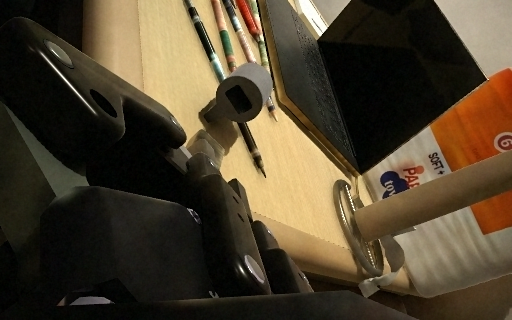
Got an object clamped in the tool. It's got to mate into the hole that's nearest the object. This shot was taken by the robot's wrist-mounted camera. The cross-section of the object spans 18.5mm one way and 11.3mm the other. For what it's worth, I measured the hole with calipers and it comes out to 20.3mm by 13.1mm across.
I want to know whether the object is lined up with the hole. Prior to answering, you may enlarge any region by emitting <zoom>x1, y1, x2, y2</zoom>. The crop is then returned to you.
<zoom>170, 40, 310, 180</zoom>
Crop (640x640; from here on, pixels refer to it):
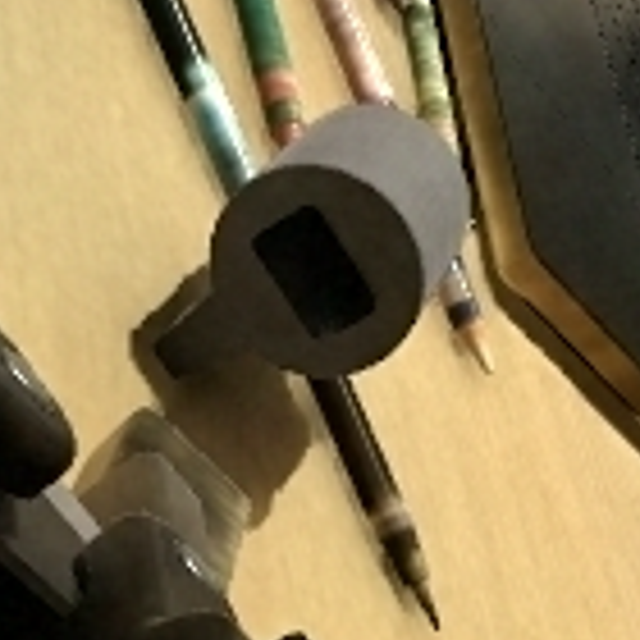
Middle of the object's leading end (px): (171, 479)
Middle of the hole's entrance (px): (314, 274)
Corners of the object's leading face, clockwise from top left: (84, 457), (147, 396), (257, 502), (193, 559)
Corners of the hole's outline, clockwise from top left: (247, 240), (312, 200), (382, 308), (316, 345)
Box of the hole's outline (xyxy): [247, 200, 382, 345]
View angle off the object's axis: 23 deg
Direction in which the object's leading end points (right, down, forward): [0.03, -0.39, 0.92]
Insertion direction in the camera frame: [0.21, -0.44, 0.88]
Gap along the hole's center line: 81.1 mm
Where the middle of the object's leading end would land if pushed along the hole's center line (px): (330, 275)
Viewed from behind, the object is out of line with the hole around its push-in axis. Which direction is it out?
Counterclockwise
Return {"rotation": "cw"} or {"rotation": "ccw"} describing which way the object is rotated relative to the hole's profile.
{"rotation": "ccw"}
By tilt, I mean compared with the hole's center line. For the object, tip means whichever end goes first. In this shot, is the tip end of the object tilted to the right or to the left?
It's tilted to the left.
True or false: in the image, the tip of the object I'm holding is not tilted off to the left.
False
